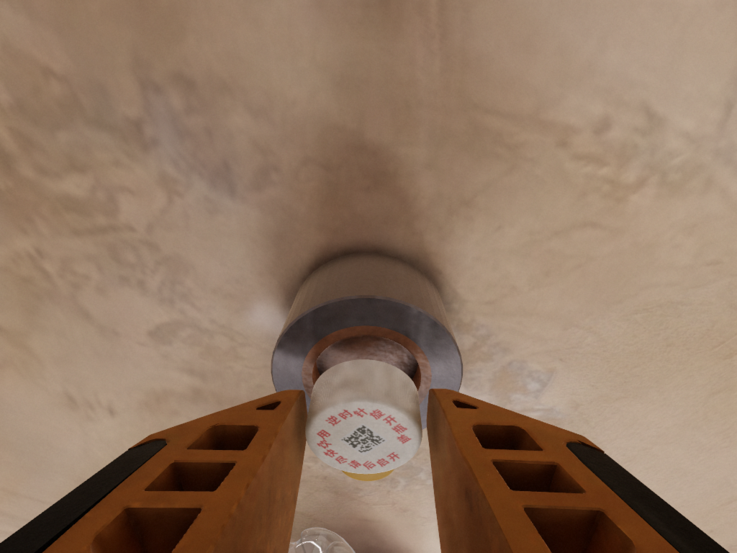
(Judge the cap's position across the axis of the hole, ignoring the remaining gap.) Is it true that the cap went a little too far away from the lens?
No
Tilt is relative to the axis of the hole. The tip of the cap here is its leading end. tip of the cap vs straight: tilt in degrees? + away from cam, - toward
-2°
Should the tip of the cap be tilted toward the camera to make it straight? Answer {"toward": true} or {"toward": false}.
{"toward": false}
